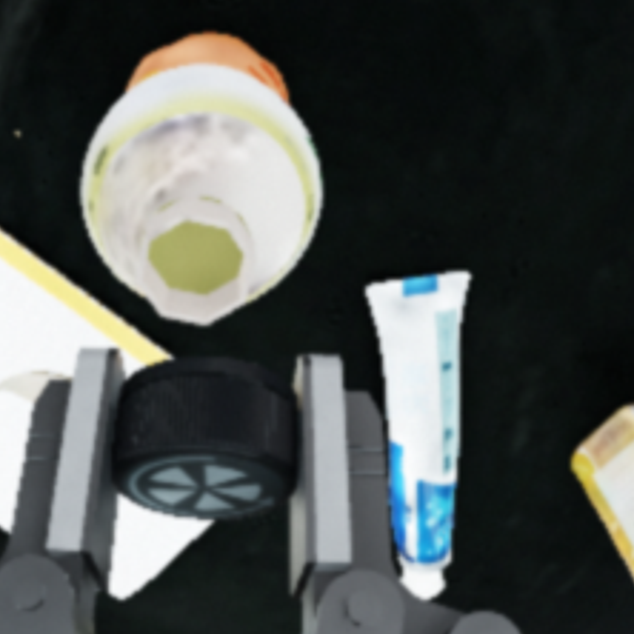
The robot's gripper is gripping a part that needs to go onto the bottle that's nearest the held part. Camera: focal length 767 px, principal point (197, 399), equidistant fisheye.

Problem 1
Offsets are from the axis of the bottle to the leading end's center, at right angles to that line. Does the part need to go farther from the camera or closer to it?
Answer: Closer to the camera, by 9.6 mm.
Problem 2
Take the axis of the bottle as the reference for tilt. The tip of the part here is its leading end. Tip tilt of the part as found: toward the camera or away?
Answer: As found, the tip is tilted 28° toward the camera.
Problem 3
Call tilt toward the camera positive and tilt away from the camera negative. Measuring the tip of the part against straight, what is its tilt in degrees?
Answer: +28°
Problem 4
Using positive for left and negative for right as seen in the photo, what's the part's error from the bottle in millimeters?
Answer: -3.6 mm
